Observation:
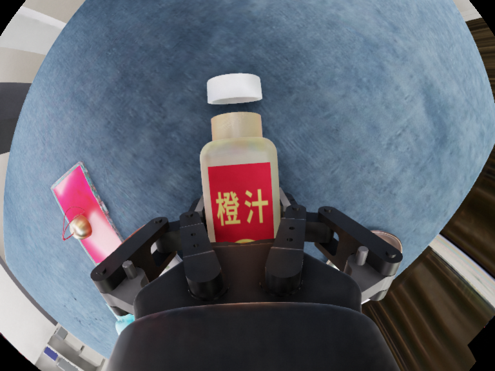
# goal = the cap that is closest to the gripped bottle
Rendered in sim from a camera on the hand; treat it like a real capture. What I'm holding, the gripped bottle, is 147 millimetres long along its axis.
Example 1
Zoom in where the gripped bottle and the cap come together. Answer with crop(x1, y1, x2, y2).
crop(120, 50, 330, 260)
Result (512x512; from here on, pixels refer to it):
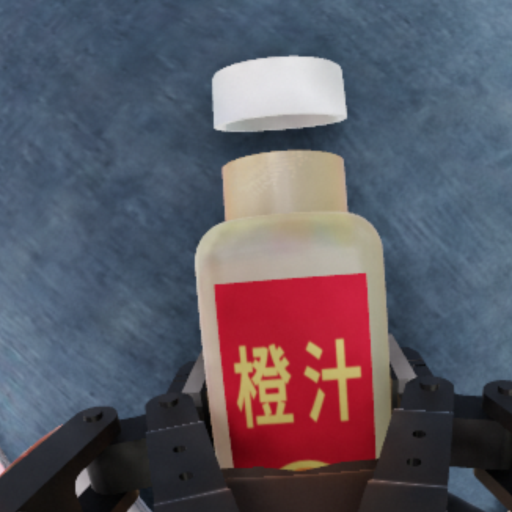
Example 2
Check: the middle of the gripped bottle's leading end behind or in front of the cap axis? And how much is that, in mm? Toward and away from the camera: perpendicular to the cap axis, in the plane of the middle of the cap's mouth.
Can't tell exactly from this view: somewhere between 14.0 mm in front and 3.0 mm behind. I'd look again from closer, or from another side.
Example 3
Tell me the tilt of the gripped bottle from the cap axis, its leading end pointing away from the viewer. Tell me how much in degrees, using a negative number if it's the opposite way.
11
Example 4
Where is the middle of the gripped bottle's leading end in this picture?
(282, 165)
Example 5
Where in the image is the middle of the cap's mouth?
(280, 122)
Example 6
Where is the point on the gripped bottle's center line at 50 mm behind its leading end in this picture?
(295, 337)
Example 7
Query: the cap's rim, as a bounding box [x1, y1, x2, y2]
[221, 113, 340, 130]
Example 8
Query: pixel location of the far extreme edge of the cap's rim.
(280, 128)
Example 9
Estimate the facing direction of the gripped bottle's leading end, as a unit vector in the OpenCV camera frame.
[-0.07, -0.99, -0.12]
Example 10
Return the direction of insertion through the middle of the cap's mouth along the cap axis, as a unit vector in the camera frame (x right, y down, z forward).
[-0.07, -0.95, -0.31]
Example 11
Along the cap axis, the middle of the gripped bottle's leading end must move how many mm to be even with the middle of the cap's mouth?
13.3 mm
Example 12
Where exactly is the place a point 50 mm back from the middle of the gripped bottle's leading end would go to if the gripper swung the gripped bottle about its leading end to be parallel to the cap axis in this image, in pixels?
(296, 330)
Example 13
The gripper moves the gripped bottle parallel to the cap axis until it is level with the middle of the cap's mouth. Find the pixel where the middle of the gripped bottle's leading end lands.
(279, 120)
